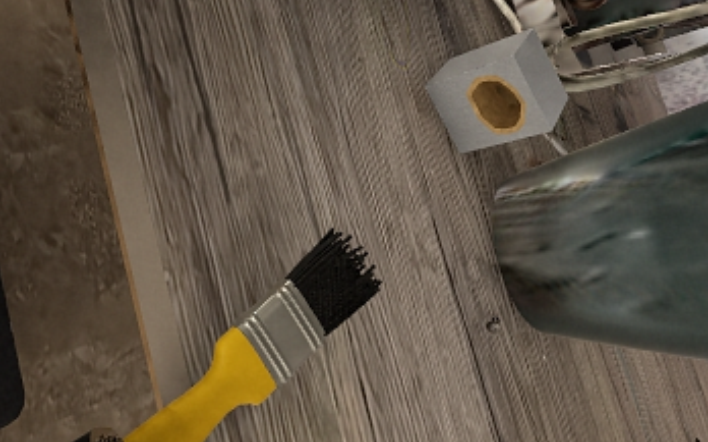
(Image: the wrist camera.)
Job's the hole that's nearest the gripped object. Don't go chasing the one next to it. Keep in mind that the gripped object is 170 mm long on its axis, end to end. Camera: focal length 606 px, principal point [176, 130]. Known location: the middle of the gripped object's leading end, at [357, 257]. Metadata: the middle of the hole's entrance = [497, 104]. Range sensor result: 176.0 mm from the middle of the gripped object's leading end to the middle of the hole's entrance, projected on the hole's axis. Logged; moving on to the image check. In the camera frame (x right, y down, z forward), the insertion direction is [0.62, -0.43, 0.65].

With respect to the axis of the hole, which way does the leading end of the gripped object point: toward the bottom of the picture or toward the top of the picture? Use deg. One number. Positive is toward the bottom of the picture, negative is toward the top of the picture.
-10.4
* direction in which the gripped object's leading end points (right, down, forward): [0.74, -0.51, 0.44]
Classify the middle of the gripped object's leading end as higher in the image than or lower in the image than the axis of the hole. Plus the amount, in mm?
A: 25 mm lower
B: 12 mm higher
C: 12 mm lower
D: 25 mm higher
B
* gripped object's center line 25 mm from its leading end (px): [314, 298]
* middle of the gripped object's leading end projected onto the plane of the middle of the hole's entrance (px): [488, 81]
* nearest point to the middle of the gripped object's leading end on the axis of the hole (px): [371, 289]
